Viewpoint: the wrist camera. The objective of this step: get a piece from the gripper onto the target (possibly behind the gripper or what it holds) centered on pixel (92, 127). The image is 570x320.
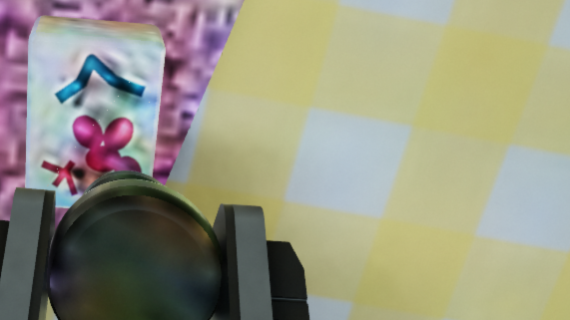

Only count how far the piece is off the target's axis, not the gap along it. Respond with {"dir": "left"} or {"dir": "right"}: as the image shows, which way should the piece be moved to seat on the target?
{"dir": "left"}

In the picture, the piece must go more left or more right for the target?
More left

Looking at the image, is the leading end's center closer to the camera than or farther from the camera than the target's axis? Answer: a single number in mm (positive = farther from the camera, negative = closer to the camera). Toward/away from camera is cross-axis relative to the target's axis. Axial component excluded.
9

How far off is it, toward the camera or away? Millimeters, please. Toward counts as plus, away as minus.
-9 mm

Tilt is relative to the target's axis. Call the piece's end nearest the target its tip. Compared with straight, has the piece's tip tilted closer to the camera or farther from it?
Farther from the camera.

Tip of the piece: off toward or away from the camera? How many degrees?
Away, 6°

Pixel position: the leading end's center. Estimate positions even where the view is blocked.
(128, 219)

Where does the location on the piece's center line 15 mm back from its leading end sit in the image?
(130, 247)

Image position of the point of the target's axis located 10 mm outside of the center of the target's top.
(91, 141)

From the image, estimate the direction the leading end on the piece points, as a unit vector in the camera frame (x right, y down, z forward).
[-0.01, -0.25, 0.97]

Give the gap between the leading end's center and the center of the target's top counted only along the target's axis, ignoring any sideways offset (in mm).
32

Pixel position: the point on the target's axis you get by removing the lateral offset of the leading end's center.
(90, 179)

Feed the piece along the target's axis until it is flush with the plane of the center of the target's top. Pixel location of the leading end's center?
(124, 161)

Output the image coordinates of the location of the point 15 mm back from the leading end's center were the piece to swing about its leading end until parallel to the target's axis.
(130, 255)
